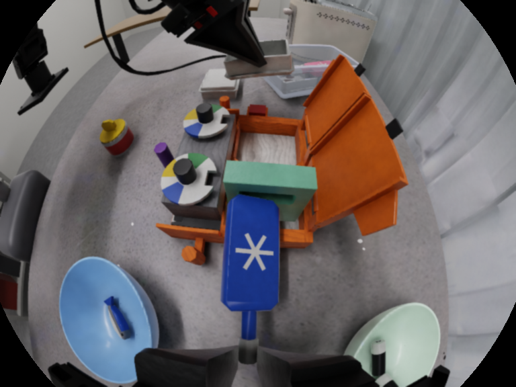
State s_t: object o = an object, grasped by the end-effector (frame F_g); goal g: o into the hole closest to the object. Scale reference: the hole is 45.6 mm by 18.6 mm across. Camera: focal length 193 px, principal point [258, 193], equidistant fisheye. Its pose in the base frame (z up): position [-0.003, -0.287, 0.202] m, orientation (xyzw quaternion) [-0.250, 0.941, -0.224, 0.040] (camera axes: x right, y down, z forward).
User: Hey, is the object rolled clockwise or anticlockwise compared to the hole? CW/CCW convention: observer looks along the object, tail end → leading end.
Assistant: Clockwise

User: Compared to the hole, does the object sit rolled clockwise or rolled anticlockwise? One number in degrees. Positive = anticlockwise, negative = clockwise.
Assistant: -20

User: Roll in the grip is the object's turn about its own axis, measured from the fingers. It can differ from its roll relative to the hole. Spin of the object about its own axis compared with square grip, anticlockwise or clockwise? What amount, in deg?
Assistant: Clockwise, 19°

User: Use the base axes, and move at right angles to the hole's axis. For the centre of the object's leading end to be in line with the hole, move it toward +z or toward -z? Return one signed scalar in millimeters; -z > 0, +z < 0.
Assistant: -0.6

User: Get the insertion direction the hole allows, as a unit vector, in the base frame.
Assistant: [0.43, -0.90, 0.00]

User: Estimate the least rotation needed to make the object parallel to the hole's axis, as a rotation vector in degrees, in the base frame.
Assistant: [1, 1, -2]

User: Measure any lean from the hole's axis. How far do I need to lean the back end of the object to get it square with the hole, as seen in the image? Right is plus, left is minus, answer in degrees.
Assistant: -2°

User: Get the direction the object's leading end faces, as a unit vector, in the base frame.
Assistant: [0.46, -0.89, 0.02]

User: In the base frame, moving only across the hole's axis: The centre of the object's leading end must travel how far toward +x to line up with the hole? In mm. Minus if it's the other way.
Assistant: -8.5

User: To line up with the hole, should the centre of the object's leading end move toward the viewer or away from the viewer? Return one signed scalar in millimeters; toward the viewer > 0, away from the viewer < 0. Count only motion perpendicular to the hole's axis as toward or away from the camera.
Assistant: 0.4
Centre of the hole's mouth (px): [266, 198]
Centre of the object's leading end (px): [254, 199]
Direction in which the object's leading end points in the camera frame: [0.03, -0.91, 0.42]
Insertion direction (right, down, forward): [0.06, -0.89, 0.44]
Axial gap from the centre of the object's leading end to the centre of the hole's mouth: 1.3 mm
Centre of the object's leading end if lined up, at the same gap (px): [266, 199]
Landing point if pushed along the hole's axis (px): [254, 197]
